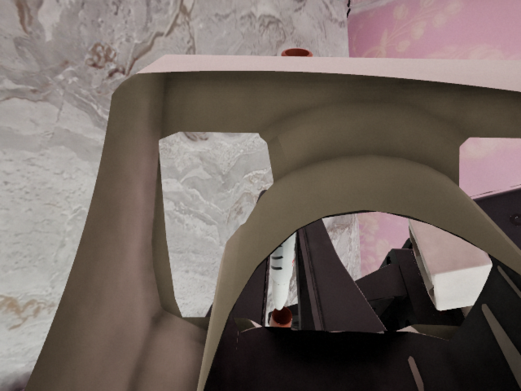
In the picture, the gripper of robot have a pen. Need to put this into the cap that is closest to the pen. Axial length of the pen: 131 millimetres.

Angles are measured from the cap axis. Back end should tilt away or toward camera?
toward

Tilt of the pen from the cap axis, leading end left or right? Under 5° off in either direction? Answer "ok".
ok

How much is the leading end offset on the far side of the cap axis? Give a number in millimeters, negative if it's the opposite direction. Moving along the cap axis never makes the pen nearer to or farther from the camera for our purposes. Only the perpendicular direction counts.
0.7
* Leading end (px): [278, 309]
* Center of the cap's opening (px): [282, 315]
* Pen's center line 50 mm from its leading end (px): [283, 248]
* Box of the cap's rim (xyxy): [273, 307, 290, 324]
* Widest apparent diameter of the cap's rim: 18 px
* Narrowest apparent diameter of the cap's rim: 17 px
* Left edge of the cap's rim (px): [273, 313]
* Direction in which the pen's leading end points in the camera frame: [0.00, 0.74, 0.67]
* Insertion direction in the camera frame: [-0.04, 0.67, 0.74]
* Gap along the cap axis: 4.9 mm
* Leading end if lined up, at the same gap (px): [282, 311]
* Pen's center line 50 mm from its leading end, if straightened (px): [288, 258]
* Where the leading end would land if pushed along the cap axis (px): [277, 313]
